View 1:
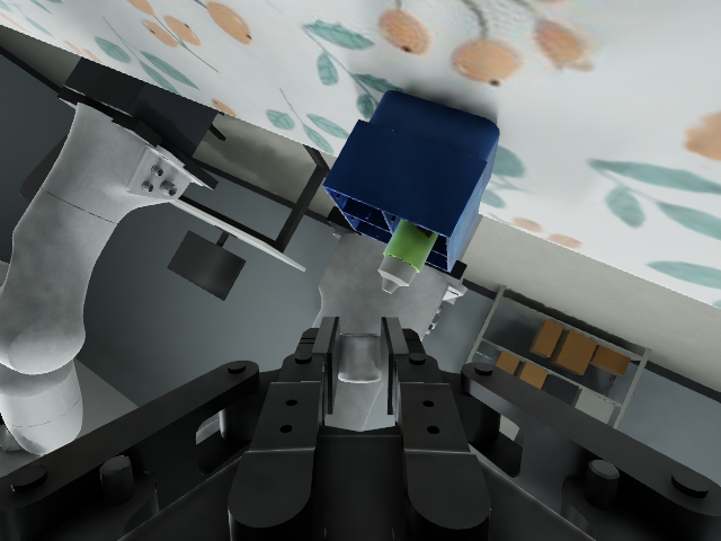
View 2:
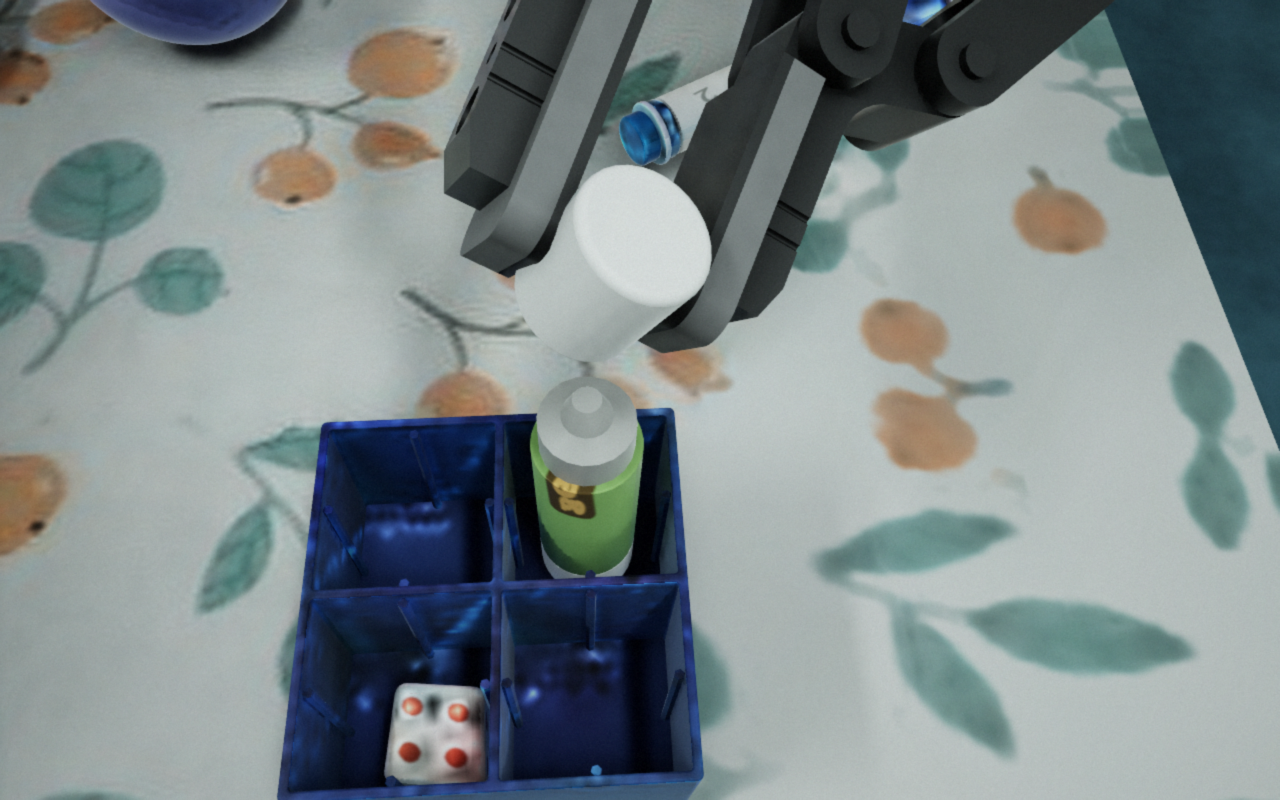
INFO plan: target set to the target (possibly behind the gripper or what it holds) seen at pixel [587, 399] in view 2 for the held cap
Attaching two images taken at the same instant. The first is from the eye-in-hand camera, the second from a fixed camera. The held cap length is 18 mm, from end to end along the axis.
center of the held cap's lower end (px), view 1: (360, 334)
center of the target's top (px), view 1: (386, 291)
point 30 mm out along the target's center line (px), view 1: (354, 354)
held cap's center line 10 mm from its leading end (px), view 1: (359, 358)
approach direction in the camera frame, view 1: [0.46, -0.88, 0.10]
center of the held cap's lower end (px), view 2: (578, 297)
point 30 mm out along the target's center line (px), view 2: (587, 278)
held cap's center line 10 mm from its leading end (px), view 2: (614, 263)
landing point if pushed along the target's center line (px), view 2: (579, 380)
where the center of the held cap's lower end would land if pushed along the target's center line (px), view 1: (383, 288)
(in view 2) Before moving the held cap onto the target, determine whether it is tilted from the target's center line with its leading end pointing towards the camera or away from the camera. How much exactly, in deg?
7° away
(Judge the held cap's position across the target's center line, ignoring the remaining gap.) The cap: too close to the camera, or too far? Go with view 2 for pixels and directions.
Too far
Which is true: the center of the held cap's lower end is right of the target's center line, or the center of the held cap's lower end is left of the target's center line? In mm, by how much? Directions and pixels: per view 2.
1.1 mm left
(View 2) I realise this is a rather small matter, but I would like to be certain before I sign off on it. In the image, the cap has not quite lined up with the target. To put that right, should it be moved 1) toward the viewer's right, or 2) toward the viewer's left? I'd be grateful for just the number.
1
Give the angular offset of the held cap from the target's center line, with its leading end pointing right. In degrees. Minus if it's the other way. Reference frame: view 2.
-26
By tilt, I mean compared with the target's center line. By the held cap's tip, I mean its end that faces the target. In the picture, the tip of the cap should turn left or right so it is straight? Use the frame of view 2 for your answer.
right
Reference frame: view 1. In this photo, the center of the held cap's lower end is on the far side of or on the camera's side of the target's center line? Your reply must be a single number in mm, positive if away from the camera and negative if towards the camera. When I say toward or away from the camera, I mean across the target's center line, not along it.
-2.8
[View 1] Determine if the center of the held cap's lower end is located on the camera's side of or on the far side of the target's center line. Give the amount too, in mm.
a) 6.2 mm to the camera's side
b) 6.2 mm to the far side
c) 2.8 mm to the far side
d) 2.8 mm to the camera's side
d
